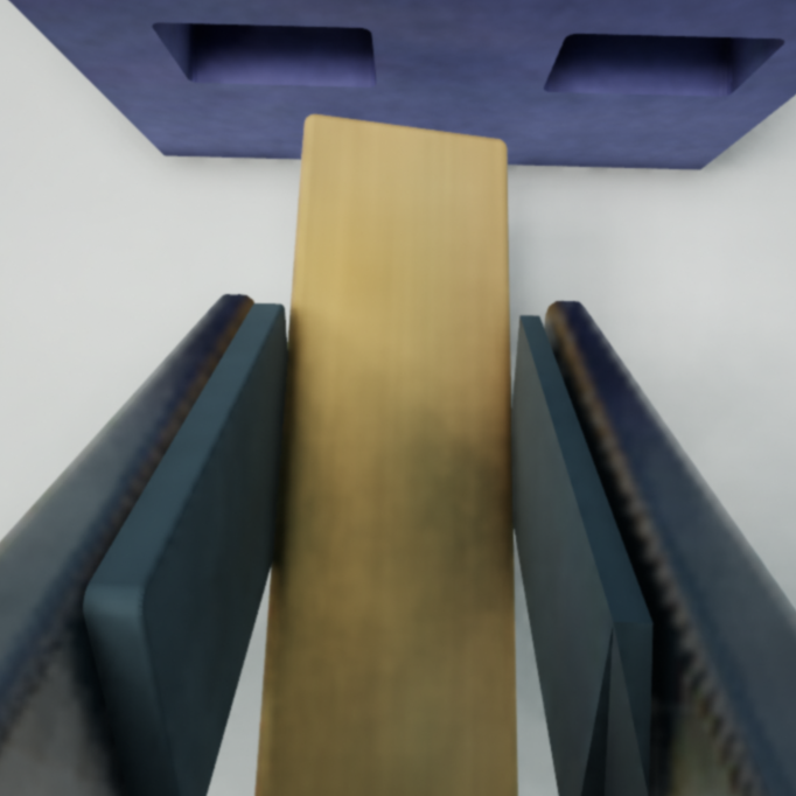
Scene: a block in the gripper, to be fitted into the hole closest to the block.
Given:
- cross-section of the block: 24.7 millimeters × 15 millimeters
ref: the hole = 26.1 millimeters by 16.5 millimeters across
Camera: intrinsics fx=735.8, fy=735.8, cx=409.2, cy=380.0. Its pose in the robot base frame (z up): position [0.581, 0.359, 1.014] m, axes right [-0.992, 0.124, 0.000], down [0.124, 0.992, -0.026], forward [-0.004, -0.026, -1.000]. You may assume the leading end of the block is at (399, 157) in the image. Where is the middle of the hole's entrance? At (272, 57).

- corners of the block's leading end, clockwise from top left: (305, 108), (509, 135), (476, 198), (299, 177)
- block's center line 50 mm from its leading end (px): (387, 557)
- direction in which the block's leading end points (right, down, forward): [0.02, -0.96, 0.28]
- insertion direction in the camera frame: [0.03, -1.00, 0.03]
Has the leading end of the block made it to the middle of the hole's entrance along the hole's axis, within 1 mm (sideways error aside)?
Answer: no
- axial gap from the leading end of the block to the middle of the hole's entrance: 12.5 mm
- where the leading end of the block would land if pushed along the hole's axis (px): (401, 61)
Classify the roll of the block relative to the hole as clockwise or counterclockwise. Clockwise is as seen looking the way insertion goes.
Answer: clockwise
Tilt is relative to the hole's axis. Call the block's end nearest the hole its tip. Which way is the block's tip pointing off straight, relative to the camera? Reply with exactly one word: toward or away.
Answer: away
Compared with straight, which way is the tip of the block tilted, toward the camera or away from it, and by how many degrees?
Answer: Away from the camera, 15°
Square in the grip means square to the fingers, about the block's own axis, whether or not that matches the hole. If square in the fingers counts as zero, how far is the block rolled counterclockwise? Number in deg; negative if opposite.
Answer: -11
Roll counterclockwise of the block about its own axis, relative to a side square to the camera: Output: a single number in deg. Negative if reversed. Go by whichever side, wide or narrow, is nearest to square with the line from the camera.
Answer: -9
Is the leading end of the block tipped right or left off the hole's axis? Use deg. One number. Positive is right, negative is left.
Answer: 1
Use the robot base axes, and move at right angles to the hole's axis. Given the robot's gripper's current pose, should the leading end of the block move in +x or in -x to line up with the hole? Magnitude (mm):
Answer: +x, 16.4 mm
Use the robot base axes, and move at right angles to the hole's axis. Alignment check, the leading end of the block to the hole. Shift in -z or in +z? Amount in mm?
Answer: +z, 0.1 mm
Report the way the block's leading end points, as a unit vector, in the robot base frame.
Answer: [-0.14, -0.96, -0.26]
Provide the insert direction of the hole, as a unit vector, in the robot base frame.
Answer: [-0.15, -0.99, 0.00]
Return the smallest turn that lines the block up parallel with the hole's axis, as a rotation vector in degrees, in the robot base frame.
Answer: [-15, 2, 0]
